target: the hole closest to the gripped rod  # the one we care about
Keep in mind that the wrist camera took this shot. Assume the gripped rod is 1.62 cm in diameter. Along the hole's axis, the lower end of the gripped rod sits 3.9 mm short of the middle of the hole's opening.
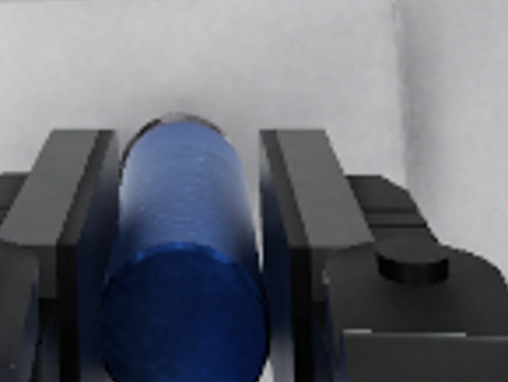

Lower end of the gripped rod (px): (184, 180)
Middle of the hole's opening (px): (180, 180)
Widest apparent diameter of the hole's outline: 133 px
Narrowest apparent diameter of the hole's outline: 123 px
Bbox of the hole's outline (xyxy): [118, 114, 242, 247]
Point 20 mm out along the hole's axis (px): (201, 210)
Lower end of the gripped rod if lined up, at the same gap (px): (184, 185)
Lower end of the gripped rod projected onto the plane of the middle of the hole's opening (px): (180, 174)
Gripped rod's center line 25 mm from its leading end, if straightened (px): (213, 219)

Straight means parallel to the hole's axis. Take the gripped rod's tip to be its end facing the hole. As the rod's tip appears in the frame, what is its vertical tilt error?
Tip tilted up

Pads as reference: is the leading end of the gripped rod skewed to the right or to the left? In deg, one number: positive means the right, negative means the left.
-1

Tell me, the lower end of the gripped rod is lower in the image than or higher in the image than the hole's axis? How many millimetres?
0.7 mm higher

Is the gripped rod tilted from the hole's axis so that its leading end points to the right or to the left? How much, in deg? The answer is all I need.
8° right

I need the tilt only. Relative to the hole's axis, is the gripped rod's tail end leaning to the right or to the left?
Left
